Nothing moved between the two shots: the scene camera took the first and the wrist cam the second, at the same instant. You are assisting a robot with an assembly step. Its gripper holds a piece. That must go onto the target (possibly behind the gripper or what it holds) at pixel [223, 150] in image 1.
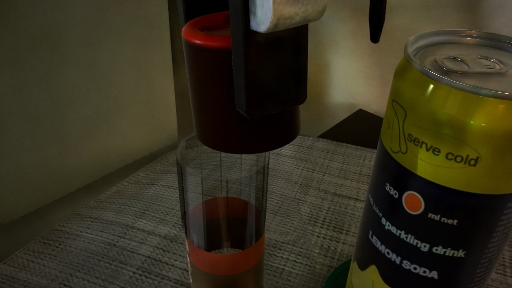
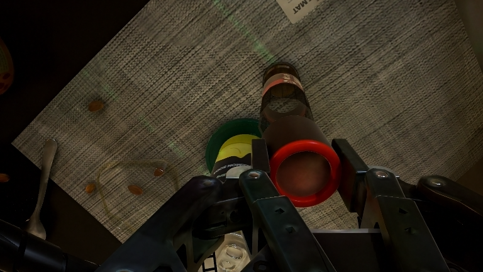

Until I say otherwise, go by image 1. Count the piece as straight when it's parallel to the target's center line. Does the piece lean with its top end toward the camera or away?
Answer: away
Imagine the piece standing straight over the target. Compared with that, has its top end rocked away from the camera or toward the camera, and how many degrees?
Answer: Away from the camera, 4 degrees.
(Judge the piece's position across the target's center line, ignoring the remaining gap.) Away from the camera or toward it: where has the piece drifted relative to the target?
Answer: Away from it
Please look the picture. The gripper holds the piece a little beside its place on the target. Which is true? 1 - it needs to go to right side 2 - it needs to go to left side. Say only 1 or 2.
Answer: 2
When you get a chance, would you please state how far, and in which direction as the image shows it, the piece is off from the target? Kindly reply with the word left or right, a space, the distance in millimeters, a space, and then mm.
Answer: right 9 mm
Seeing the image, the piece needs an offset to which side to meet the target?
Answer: The left
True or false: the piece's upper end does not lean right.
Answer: true
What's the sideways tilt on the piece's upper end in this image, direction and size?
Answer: Left, 3°
